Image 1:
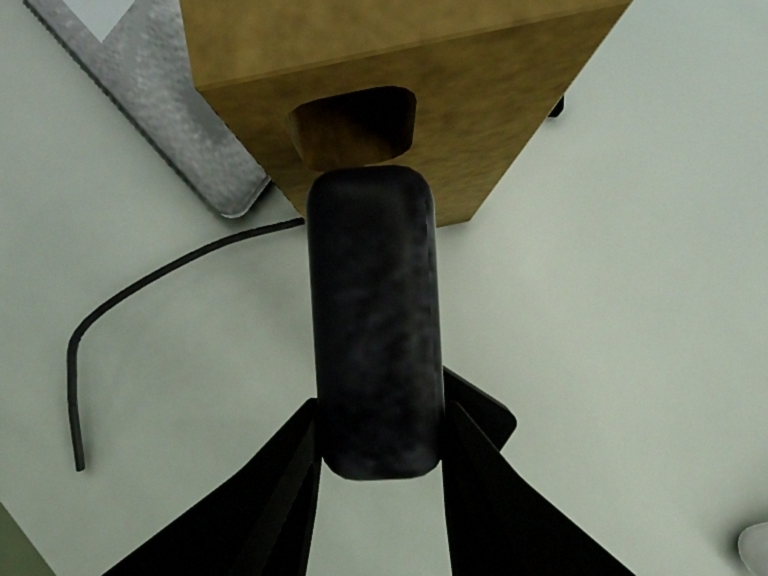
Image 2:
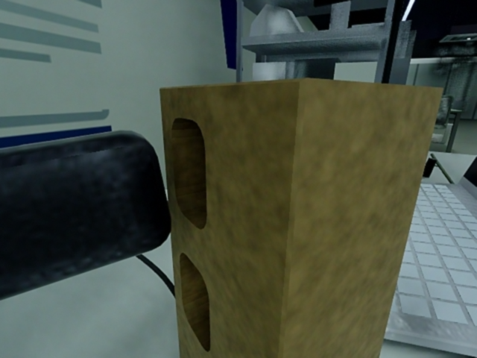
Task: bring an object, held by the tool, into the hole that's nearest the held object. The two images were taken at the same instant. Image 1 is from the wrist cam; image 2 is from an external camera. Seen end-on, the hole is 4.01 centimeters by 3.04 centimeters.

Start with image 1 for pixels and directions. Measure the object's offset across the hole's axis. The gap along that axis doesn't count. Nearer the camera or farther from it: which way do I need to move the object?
Nearer the camera.
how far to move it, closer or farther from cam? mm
closer, 2 mm
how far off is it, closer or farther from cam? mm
farther, 2 mm
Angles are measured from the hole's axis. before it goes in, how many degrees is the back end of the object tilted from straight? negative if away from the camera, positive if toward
-7°
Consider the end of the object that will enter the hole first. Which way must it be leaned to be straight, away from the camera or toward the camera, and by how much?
Away from the camera, 7°
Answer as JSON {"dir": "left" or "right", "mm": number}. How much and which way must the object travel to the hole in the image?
{"dir": "left", "mm": 2}
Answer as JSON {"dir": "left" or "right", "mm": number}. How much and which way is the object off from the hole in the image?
{"dir": "right", "mm": 2}
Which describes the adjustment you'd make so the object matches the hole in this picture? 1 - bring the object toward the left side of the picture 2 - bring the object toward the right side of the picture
1
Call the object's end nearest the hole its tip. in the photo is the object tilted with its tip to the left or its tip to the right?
right
